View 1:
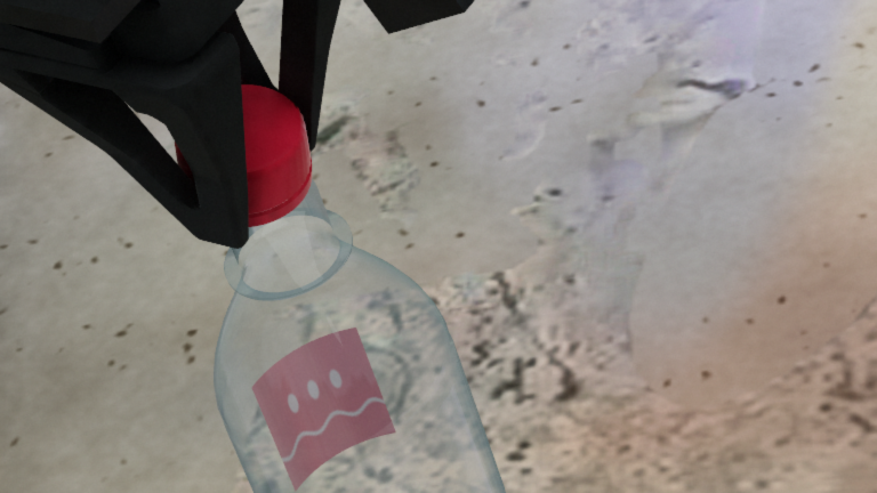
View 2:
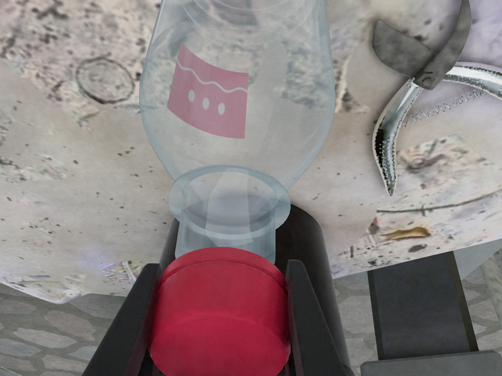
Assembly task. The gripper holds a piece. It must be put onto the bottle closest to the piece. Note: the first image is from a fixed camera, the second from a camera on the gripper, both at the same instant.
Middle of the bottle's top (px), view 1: [268, 203]
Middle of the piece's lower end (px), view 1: [247, 178]
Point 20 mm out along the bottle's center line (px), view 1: [244, 141]
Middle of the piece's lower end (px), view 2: [223, 292]
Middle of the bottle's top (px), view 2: [225, 258]
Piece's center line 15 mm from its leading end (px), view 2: [219, 345]
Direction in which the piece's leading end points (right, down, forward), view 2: [0.02, -0.62, 0.79]
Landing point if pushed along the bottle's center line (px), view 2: [225, 266]
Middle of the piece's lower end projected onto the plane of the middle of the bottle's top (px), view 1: [255, 201]
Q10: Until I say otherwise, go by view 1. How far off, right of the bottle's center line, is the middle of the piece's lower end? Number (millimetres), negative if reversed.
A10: -2.7
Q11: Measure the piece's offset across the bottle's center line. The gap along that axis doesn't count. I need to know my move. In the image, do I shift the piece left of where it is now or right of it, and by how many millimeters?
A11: Right of it, 2.7 mm
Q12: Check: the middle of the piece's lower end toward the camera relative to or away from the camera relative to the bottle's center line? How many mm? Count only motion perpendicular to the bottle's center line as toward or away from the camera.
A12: Away, 3.0 mm
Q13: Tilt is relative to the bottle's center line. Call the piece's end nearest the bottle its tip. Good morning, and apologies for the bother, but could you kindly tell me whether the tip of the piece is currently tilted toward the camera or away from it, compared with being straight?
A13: Away
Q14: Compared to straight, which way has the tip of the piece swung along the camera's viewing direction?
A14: Away from the camera
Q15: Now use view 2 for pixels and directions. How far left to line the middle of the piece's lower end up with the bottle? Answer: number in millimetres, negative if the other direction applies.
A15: 0.3
